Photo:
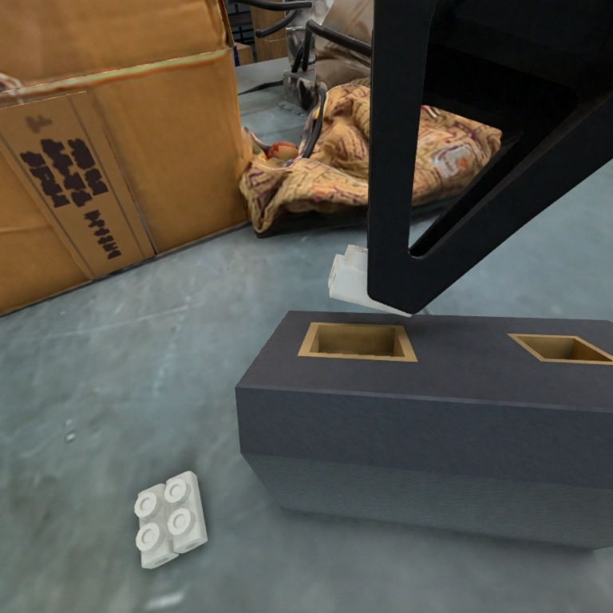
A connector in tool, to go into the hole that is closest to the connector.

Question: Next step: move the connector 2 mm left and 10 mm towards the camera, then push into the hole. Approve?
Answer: Not yet. Swing the connector's rear end 15 degrees left, pivoting on its leading end. Roll it 7 degrees clockwise, as seen from its rear end. Then make that move, and slide it straight in.

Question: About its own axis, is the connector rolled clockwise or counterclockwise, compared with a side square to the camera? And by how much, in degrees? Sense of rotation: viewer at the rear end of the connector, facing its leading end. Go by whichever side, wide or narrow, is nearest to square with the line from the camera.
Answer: 13 degrees counterclockwise
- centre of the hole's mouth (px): (356, 338)
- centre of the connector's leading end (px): (365, 299)
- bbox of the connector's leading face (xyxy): [327, 282, 410, 319]
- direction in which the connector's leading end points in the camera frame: [-0.24, 0.92, 0.30]
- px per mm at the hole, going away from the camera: 1.3
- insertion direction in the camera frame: [0.01, 0.96, 0.28]
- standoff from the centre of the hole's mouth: 9 mm
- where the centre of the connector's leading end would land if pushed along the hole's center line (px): (364, 327)
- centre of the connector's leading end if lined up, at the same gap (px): (357, 308)
